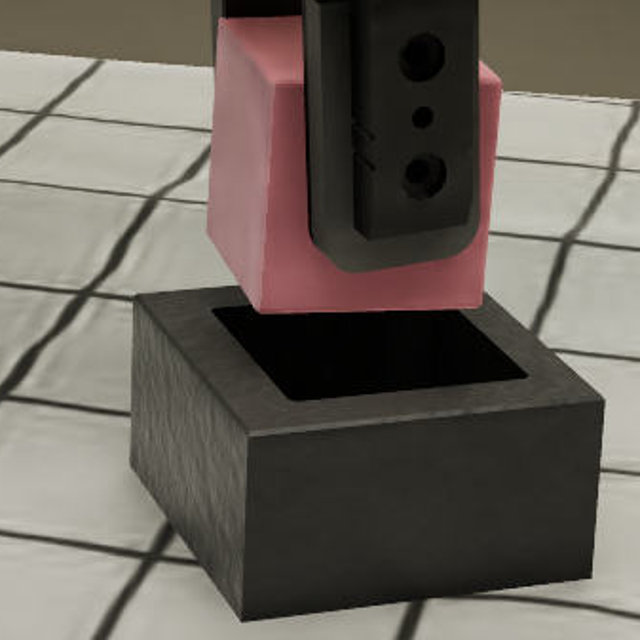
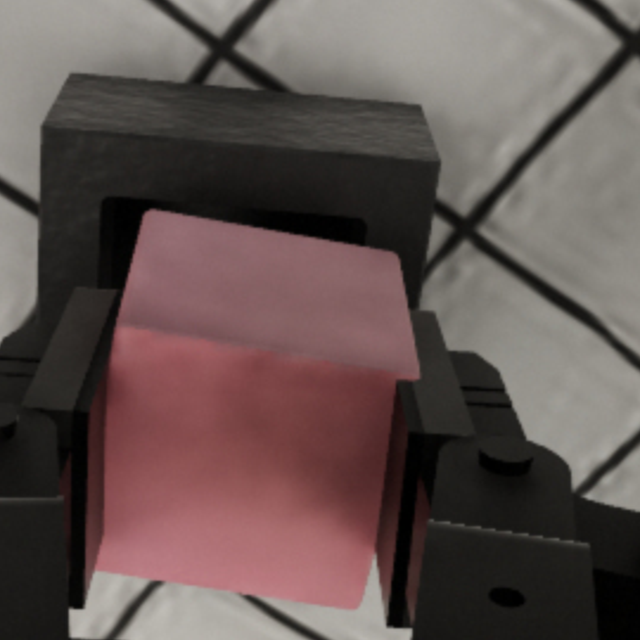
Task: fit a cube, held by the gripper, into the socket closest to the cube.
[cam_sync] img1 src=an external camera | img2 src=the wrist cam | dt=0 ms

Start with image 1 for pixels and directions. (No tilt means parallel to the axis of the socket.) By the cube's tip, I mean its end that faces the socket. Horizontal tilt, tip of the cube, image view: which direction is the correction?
Right
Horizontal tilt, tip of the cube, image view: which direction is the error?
Left
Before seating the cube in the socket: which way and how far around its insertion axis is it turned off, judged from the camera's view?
clockwise 5.4°
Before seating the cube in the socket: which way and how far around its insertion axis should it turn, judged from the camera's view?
counterclockwise 5.4°
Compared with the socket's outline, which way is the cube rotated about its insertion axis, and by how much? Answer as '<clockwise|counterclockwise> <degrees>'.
clockwise 5.4
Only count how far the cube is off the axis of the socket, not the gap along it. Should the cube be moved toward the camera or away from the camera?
toward the camera
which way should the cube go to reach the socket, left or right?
right
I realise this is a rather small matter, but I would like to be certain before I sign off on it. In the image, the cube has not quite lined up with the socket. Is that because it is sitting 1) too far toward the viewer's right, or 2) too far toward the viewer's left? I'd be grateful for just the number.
2
